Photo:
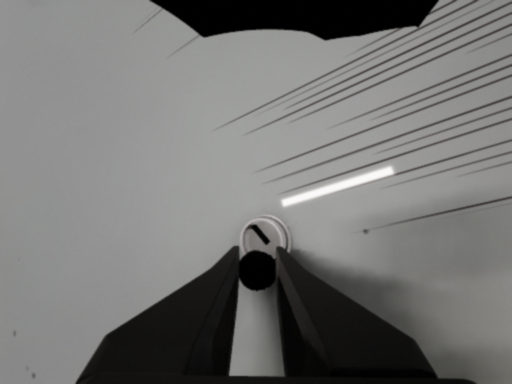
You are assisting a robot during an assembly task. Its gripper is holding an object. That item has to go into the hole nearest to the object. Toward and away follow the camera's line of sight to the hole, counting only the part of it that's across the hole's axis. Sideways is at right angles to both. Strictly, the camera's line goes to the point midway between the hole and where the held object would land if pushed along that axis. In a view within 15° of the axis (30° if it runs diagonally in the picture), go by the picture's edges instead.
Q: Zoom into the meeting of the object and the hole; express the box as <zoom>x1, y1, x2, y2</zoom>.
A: <zoom>160, 190, 330, 360</zoom>
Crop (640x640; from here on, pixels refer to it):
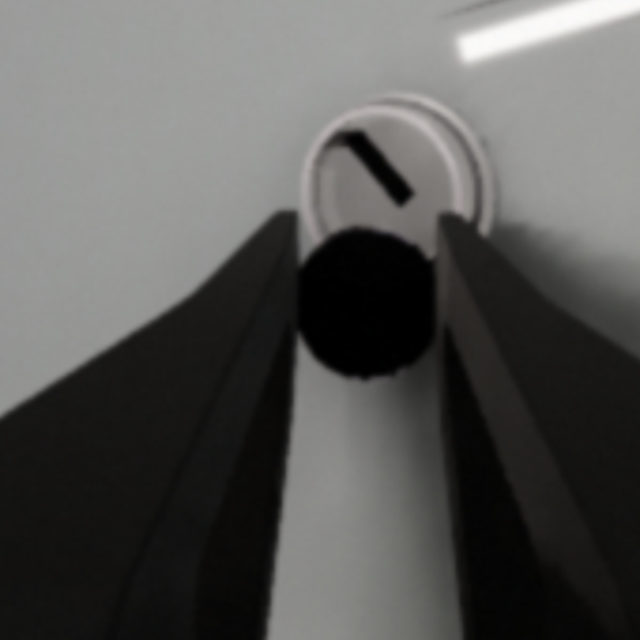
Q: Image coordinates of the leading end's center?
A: (367, 299)
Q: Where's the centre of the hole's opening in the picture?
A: (378, 194)
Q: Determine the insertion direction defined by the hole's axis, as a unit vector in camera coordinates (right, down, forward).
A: [0.43, 0.10, 0.90]
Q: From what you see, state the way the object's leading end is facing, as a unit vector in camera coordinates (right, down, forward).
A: [0.00, 0.15, 0.99]
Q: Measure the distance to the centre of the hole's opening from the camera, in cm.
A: 13.1 cm
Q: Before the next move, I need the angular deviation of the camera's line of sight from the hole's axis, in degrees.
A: 25.1
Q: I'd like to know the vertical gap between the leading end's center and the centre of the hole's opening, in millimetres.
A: 5
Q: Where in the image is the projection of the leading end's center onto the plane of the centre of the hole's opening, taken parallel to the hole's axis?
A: (380, 292)
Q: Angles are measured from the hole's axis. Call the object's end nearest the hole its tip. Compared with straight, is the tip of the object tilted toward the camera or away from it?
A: The tip is tilted 24.8° away from the camera.
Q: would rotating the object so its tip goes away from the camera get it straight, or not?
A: no
